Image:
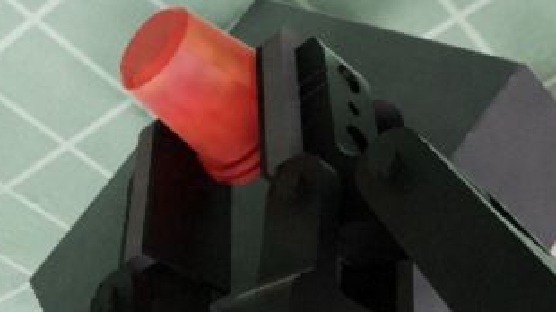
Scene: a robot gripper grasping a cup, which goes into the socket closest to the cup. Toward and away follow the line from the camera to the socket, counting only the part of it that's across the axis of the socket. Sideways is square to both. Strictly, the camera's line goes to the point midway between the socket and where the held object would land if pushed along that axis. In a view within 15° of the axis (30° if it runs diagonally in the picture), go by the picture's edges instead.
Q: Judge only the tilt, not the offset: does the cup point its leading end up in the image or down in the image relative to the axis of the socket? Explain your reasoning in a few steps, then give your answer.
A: Leading end at (258,123)
30 mm back along its center line: (153,46)
If it were straight, that would be at (156,36)
The difference has a component of 9.3 px down in the image
At about 5.08 px/mm, that's 9.3 / 5.08 = 1.8 mm
Its back end leans asin(1.8 / 30) = 3° that way, so its leading end points up in the image
Answer: up
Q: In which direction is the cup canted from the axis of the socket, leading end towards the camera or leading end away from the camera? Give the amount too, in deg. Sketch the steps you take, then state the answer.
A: If it were straight, the cup would be seen about 62° from end-on
It's seen about 58° from end-on
Its back end leans 62 - 58 = 4° towards the camera, so its leading end points away from the camera
Answer: 4 degrees away
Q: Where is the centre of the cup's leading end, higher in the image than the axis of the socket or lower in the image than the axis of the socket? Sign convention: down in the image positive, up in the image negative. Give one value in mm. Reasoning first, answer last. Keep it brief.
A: Leading end at (258,123), socket at (349,153)
Gap along the axis ≈ 24.8 mm
Pushed straight in, it lands at (330,184)
Its miss has a component of 36.8 px down in the image
Scale that way ≈ 4.29 px/mm
Offset = 36.8 / 4.29 = 8.6 mm
Answer: +8.6
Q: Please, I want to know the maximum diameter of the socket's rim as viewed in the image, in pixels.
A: 132
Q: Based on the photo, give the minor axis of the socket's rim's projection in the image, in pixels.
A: 74
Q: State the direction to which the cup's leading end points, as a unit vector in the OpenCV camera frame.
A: [0.64, 0.51, 0.57]
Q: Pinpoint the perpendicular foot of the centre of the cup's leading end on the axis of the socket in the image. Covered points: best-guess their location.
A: (280,90)
